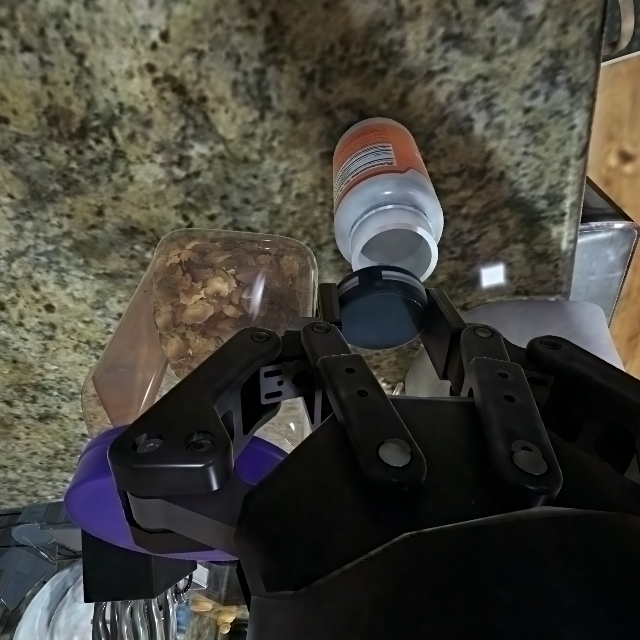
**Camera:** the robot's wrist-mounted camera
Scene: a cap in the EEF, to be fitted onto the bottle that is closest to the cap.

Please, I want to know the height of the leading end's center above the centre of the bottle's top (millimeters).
12

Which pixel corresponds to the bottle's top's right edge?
(438, 252)

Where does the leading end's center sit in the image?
(378, 298)

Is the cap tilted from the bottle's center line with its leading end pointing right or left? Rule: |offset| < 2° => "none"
none

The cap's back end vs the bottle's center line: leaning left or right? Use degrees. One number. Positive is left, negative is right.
0.8

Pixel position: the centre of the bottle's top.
(394, 260)

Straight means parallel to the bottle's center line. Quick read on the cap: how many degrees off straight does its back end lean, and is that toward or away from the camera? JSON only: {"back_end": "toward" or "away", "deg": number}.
{"back_end": "away", "deg": 6.6}

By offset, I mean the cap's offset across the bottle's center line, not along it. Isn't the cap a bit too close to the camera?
No

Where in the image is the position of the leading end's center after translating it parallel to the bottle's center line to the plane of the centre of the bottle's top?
(375, 280)

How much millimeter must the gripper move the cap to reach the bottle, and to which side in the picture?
9 mm to the right

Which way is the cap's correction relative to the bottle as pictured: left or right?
Right

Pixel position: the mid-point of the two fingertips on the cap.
(377, 305)
